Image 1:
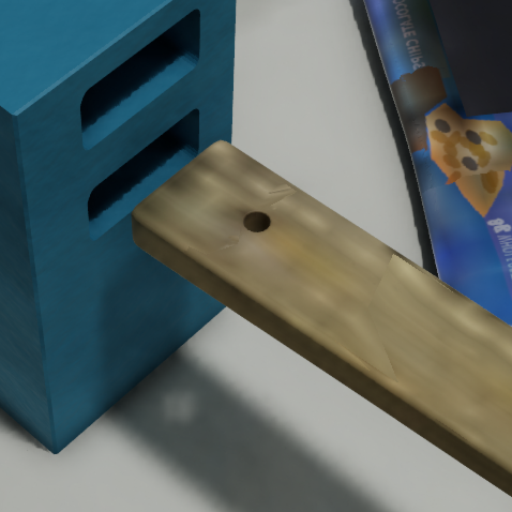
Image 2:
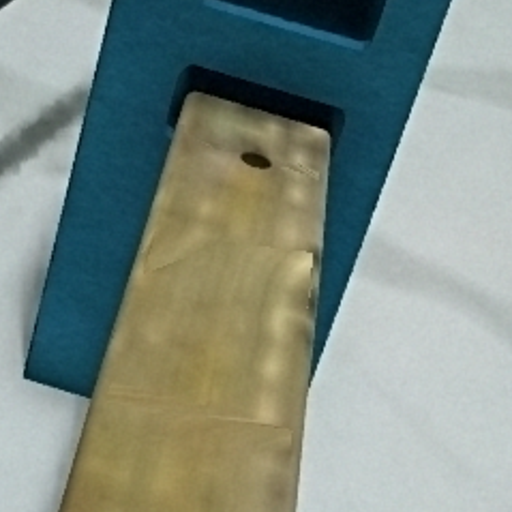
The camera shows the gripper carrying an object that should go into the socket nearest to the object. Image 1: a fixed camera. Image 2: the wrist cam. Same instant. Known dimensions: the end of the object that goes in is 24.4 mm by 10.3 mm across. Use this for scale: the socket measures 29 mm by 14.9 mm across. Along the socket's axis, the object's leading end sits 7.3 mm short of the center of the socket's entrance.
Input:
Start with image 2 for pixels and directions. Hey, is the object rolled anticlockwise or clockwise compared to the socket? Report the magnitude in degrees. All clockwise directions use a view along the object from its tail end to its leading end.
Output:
0 degrees

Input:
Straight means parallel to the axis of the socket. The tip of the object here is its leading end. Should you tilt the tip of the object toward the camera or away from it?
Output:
toward

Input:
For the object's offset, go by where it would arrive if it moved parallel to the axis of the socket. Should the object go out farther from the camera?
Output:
Yes

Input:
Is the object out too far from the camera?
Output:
No

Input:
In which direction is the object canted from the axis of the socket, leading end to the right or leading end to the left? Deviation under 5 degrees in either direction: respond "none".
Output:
none

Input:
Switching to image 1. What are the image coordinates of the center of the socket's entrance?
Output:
(144, 174)

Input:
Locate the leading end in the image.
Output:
(174, 187)

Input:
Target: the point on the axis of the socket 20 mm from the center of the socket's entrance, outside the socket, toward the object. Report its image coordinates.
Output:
(224, 234)

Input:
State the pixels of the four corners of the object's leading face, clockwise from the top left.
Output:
(126, 208), (218, 133), (218, 168), (129, 243)

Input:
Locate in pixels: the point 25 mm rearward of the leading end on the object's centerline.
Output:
(278, 261)

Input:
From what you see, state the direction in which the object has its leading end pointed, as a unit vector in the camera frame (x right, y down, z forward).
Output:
[-0.73, -0.52, 0.44]

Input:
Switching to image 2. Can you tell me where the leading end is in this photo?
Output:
(252, 132)

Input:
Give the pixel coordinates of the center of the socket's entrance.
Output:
(253, 123)

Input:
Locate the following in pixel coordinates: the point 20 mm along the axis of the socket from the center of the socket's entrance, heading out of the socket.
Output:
(238, 181)

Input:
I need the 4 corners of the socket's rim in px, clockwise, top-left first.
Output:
(182, 61), (348, 110), (323, 184), (161, 136)

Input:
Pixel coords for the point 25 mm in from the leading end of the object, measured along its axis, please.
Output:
(236, 206)

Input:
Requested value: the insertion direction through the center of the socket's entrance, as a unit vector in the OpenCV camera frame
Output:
[0.14, -0.42, 0.90]

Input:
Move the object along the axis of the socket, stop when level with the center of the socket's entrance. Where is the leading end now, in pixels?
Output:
(258, 112)

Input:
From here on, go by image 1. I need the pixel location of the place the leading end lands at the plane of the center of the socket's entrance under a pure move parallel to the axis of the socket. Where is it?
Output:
(145, 166)

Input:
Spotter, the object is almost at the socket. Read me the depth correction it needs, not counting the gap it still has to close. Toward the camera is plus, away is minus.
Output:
-2 mm
